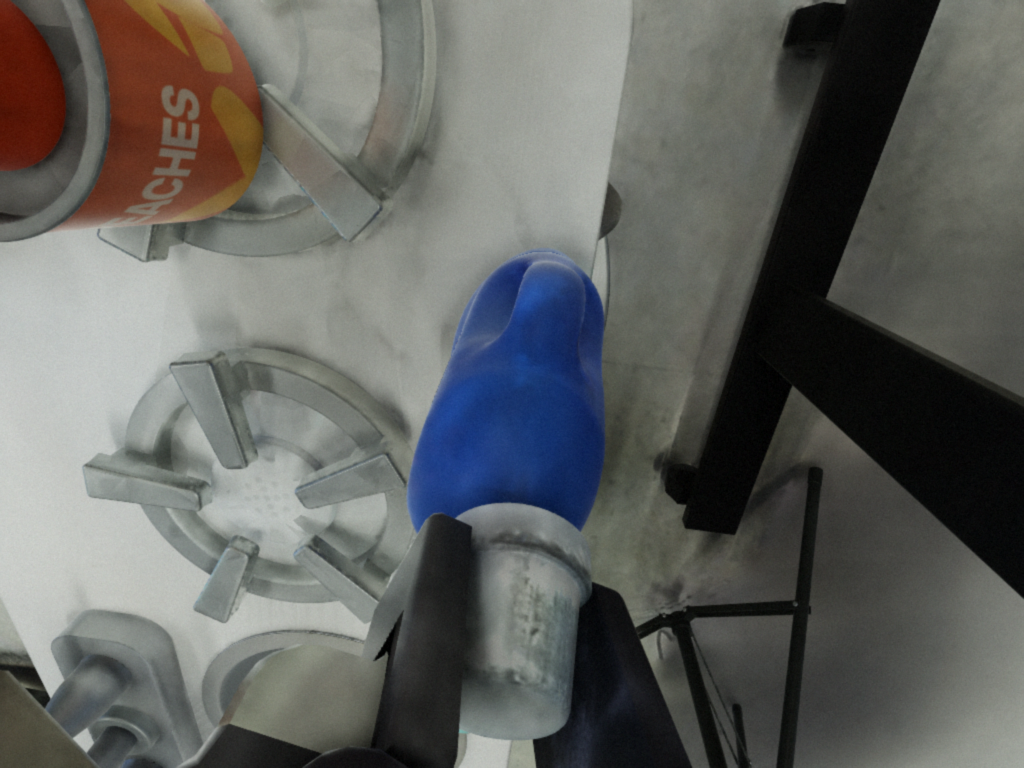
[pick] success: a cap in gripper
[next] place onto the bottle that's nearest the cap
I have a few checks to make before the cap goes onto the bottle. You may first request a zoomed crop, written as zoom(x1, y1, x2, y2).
zoom(370, 378, 760, 768)
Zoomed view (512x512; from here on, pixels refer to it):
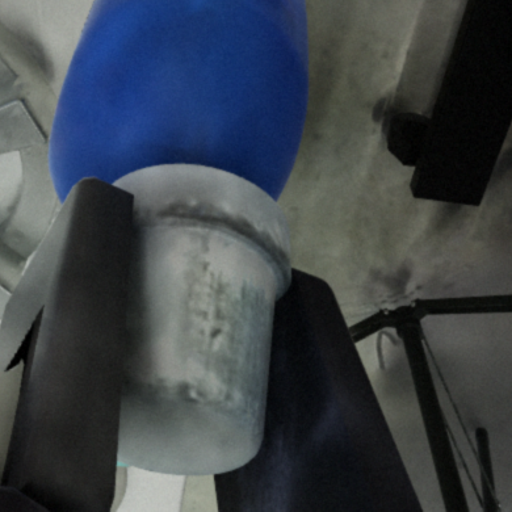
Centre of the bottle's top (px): (165, 201)
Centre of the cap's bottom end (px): (191, 229)
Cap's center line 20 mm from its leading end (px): (171, 390)
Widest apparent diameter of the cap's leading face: 196 px
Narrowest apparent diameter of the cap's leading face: 122 px
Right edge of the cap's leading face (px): (288, 243)
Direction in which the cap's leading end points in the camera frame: [0.11, -0.56, 0.82]
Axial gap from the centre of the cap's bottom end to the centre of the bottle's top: 4.1 mm
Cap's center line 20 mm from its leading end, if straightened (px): (176, 373)

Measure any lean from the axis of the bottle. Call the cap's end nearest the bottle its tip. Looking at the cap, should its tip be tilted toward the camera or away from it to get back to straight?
away
